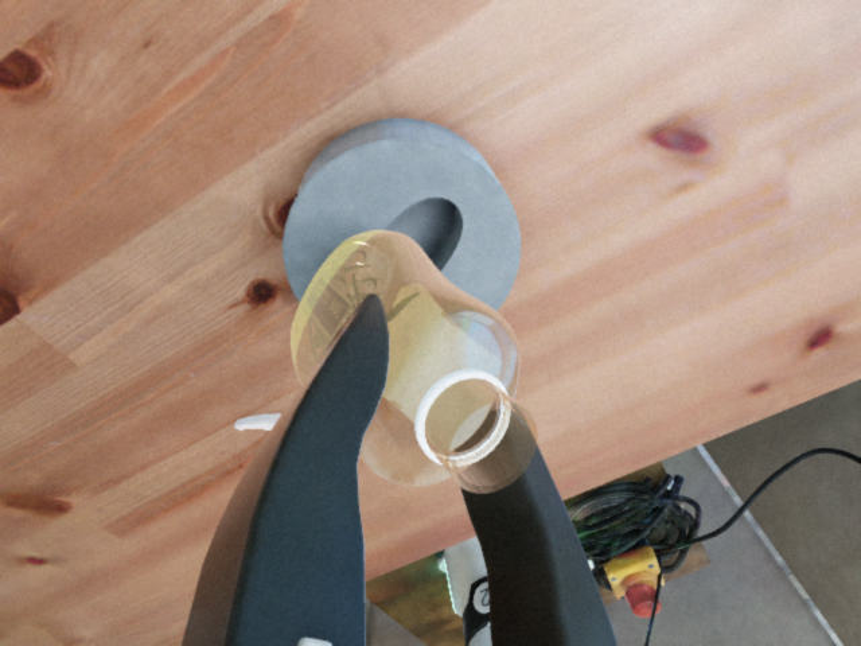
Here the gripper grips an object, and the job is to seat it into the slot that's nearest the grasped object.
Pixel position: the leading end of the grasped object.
(344, 300)
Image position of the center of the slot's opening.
(404, 261)
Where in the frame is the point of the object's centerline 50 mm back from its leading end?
(372, 329)
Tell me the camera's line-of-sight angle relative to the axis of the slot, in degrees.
27 deg
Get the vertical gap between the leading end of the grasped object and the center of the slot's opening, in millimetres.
27.4 mm
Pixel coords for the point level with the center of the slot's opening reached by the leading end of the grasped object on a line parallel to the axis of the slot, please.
(347, 272)
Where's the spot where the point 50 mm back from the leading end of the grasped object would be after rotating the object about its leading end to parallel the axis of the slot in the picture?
(336, 366)
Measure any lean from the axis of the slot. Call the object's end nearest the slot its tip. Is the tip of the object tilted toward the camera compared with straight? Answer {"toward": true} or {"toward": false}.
{"toward": false}
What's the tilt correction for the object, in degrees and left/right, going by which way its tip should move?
16° right
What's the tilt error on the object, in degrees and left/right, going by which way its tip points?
16° left
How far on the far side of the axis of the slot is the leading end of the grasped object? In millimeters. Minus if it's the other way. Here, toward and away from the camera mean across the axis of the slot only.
7.4
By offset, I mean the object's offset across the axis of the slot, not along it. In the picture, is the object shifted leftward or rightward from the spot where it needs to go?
It's shifted leftward.
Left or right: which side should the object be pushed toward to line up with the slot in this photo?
right
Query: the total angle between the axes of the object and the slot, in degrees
24 deg
